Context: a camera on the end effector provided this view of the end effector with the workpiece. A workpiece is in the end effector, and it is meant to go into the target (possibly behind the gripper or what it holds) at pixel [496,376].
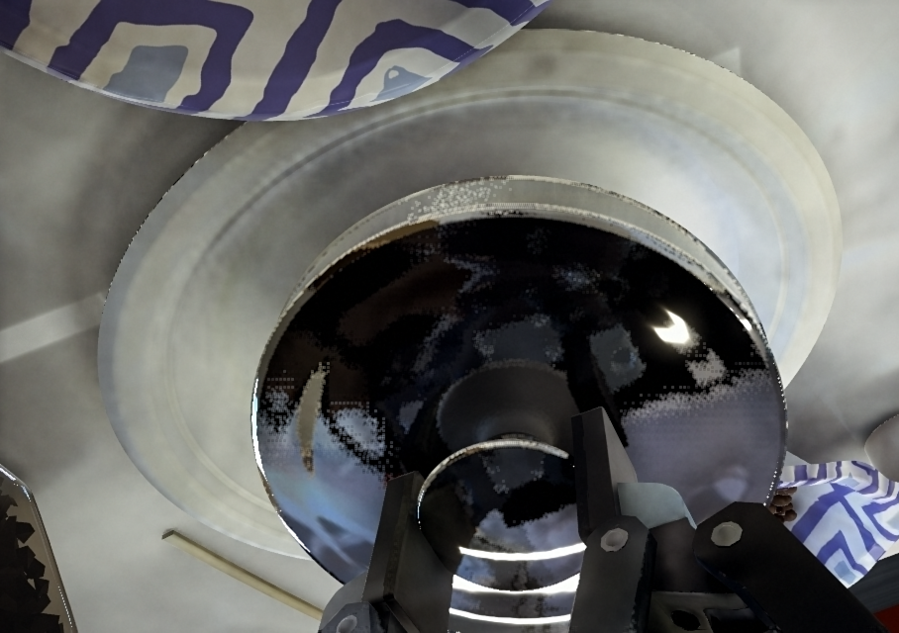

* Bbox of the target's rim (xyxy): [159, 88, 793, 550]

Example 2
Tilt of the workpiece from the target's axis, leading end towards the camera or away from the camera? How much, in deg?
Away, 19.7°
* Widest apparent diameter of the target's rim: 650 px
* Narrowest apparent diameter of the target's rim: 439 px
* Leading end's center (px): (517, 415)
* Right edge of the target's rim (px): (794, 281)
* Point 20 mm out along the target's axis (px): (511, 426)
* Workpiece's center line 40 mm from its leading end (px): (512, 522)
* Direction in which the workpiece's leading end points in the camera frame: [0.04, -0.47, 0.88]

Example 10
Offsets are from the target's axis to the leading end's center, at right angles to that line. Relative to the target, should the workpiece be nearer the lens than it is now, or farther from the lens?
Farther

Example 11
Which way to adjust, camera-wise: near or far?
Far.
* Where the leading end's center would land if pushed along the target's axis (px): (485, 315)

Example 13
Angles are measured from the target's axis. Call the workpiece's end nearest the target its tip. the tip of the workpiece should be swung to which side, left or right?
left

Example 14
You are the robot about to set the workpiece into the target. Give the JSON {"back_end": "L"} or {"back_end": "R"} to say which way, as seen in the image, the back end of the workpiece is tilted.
{"back_end": "L"}
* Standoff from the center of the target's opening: 37.9 mm
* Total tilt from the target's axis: 22.9°
